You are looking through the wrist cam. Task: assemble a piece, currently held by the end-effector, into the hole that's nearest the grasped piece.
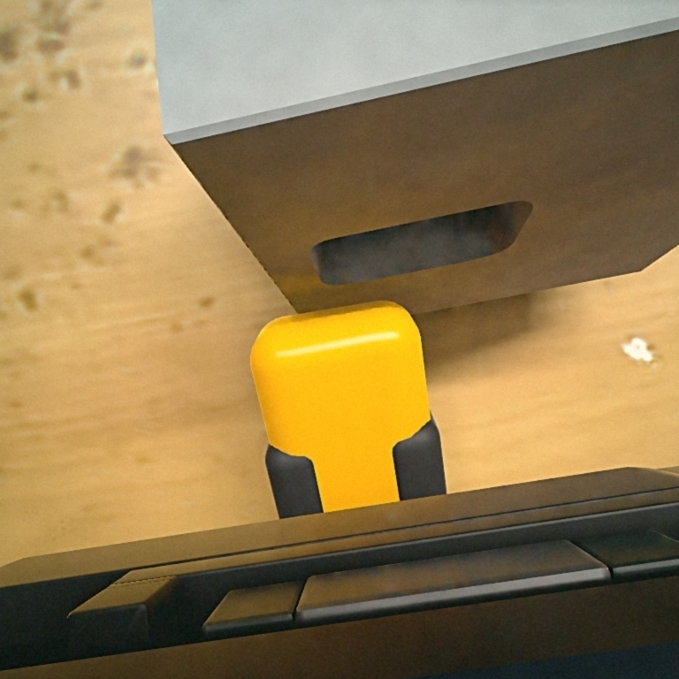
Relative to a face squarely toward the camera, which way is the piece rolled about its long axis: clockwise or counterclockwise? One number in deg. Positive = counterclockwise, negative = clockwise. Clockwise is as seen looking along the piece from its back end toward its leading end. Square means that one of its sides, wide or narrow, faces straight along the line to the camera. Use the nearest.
3
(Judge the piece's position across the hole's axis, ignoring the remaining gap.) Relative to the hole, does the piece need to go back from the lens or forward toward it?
Forward toward the lens, 8.0 mm.
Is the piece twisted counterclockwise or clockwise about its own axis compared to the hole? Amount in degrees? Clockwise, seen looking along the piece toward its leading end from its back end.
clockwise, 2 degrees
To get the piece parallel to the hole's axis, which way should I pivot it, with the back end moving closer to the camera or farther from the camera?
closer
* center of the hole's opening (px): (416, 249)
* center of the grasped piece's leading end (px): (329, 313)
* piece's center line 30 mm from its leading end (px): (356, 459)
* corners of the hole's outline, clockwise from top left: (303, 244), (541, 195), (507, 253), (324, 289)
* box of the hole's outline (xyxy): [303, 195, 541, 289]
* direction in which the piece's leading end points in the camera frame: [-0.17, -0.94, -0.30]
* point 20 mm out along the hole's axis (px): (443, 371)
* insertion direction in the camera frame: [-0.16, -0.96, 0.23]
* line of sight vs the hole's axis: 68 degrees
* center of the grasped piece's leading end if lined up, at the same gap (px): (423, 280)
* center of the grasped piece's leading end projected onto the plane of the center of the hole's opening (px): (324, 285)
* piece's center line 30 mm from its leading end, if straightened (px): (358, 489)
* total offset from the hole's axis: 18.3 mm
